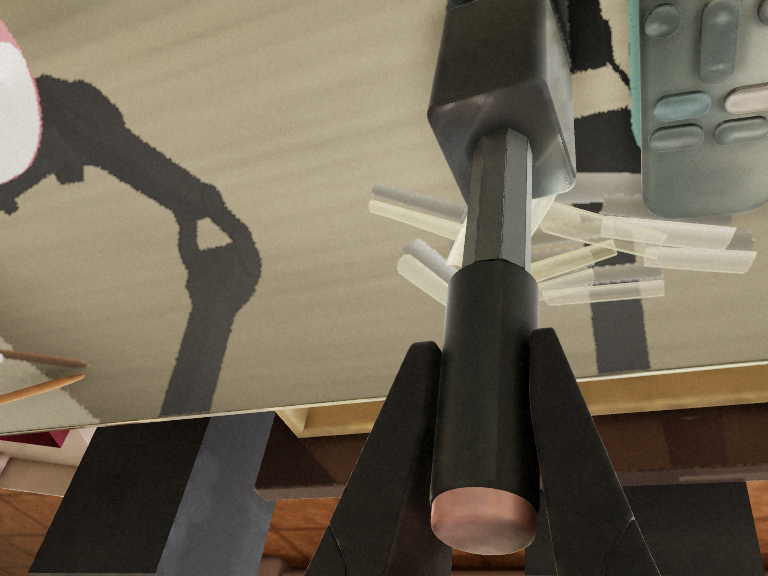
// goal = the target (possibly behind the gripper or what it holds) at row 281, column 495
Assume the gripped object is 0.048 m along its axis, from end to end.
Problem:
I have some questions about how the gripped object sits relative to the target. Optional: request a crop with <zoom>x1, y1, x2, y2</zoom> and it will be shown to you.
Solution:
<zoom>310, 236, 650, 576</zoom>
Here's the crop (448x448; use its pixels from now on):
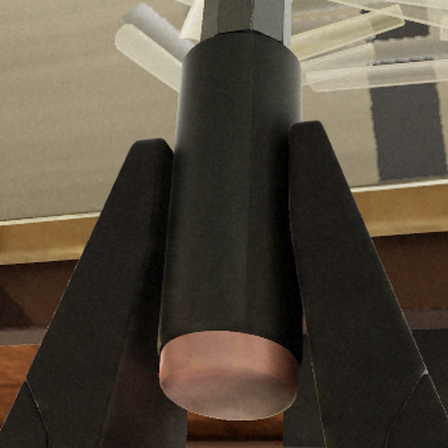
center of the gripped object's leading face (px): (240, 74)
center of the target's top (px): (244, 60)
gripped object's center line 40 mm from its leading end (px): (229, 335)
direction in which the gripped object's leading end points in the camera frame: [0.13, -0.75, 0.65]
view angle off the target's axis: 47°
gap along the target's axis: 1 mm
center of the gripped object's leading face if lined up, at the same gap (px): (244, 63)
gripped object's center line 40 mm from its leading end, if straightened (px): (225, 333)

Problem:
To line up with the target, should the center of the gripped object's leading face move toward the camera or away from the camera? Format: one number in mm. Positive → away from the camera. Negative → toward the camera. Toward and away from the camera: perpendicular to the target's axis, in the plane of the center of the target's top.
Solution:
-2

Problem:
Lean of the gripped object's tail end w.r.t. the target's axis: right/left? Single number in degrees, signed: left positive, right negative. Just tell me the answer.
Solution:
-1

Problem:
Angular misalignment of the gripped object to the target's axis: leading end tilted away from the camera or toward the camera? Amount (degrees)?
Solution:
toward, 1°

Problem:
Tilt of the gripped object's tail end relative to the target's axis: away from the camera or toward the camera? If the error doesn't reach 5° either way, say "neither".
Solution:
neither

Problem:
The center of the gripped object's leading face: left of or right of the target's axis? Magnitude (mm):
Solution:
0 mm
